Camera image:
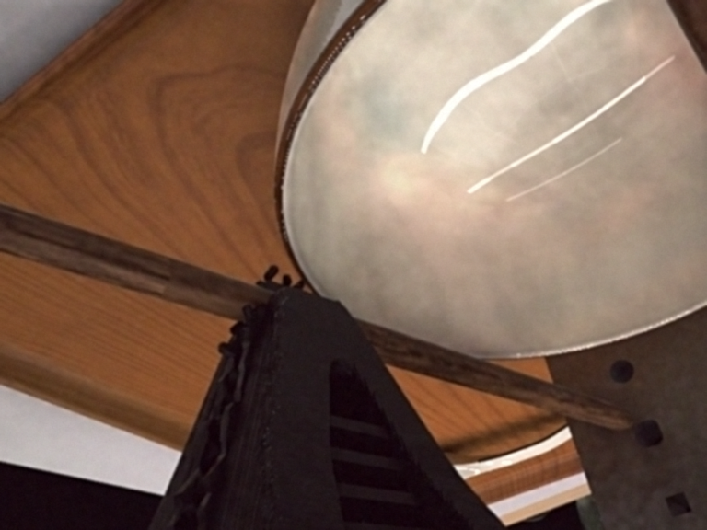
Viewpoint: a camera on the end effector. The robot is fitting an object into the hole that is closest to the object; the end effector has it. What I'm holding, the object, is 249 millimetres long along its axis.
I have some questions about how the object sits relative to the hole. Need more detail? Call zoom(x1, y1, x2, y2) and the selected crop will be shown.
zoom(580, 360, 680, 460)
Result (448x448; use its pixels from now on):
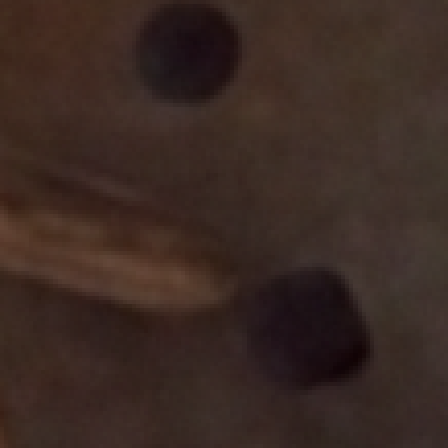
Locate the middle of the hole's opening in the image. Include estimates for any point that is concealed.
(304,329)
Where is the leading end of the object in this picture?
(193,266)
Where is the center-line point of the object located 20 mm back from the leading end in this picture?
(59,225)
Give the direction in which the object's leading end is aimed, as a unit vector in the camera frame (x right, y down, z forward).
[0.68, 0.28, 0.67]
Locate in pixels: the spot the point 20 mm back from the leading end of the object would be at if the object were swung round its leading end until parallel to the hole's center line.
(64,183)
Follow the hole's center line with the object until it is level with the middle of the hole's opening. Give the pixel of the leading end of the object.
(238,295)
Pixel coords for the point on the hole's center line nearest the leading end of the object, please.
(259,300)
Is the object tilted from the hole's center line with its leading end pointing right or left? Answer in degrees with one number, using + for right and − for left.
2
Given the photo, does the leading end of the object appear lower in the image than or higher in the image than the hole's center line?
Higher
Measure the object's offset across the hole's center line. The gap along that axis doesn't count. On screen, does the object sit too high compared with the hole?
Yes
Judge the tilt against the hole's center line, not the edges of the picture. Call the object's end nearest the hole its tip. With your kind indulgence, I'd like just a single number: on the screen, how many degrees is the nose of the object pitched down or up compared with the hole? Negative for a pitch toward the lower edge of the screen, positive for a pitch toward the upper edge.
+7°
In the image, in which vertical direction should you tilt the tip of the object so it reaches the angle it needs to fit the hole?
Down
